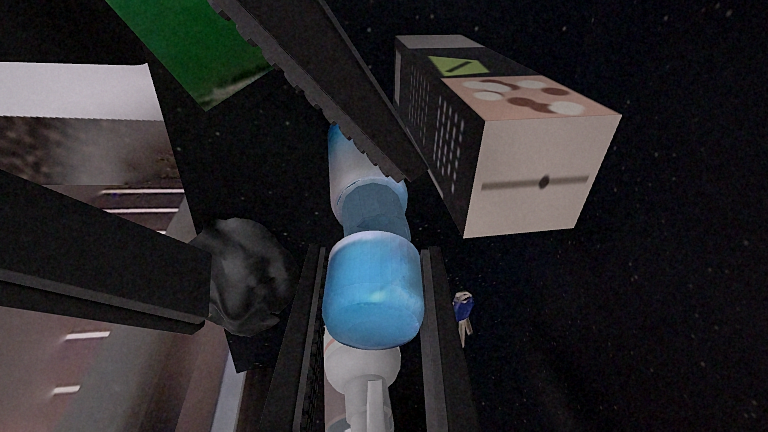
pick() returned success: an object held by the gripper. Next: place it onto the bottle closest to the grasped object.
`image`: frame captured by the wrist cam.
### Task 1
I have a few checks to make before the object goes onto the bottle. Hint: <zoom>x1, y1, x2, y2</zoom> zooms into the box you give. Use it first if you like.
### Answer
<zoom>240, 140, 470, 370</zoom>
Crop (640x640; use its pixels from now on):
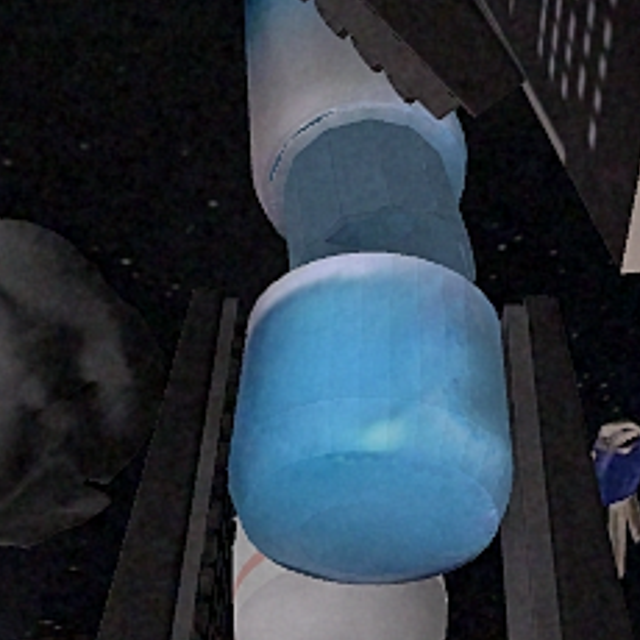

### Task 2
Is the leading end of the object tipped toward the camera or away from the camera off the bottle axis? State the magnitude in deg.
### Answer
5° toward

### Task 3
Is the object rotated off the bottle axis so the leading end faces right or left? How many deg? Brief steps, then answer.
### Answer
Leading end at (374, 342)
30 mm back along its center line: (369, 522)
If it were straight, that would be at (405, 506)
The difference has a component of 38.3 px left
At about 7.84 px/mm, that's 38.3 / 7.84 = 4.9 mm
Its back end leans asin(4.9 / 30) = 9° that way, so its leading end points right
Answer: 9° right

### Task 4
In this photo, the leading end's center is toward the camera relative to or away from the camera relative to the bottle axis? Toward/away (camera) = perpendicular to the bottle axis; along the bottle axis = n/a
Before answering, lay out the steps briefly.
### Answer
Leading end at (374, 342), bottle at (385, 282)
Gap along the axis ≈ 22.8 mm
Pushed straight on, it lands at (357, 250)
Its miss has a component of 37.0 px toward the camera
Scale that way ≈ 4.41 px/mm
Offset = 37.0 / 4.41 = 8.4 mm
Answer: toward
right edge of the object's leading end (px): (501, 332)
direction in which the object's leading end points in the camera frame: [0.00, -0.67, 0.74]
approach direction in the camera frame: [-0.15, -0.58, 0.80]
